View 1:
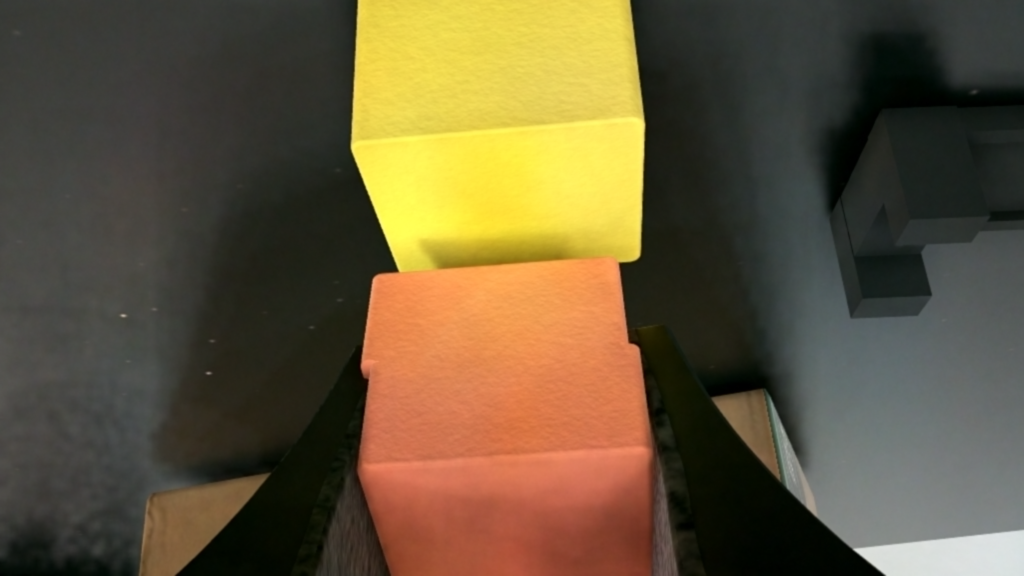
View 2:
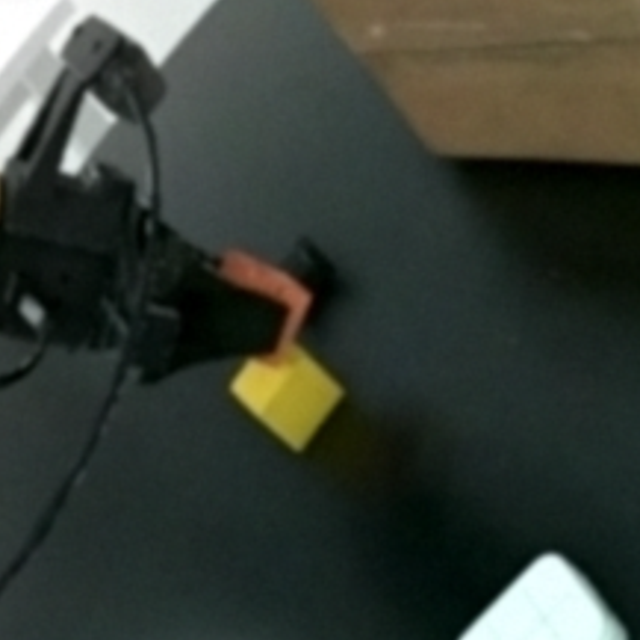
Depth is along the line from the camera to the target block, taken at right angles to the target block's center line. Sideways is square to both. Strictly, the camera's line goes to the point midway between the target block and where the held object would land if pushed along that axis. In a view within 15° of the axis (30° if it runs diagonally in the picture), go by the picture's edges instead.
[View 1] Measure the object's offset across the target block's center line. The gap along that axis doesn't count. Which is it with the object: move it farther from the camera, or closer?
Move it closer to the camera, 20.1 mm.
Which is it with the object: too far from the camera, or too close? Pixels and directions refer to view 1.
Too far from the camera, 20.1 mm.
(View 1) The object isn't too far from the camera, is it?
Yes, it is.
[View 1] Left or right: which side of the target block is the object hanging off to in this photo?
left
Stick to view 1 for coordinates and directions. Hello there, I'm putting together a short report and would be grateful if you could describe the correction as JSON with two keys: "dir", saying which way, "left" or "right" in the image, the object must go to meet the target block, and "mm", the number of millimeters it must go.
{"dir": "right", "mm": 1.1}
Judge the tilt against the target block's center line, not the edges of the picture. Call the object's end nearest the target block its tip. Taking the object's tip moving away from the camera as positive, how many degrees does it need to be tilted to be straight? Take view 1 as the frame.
-19°
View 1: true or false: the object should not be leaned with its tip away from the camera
true
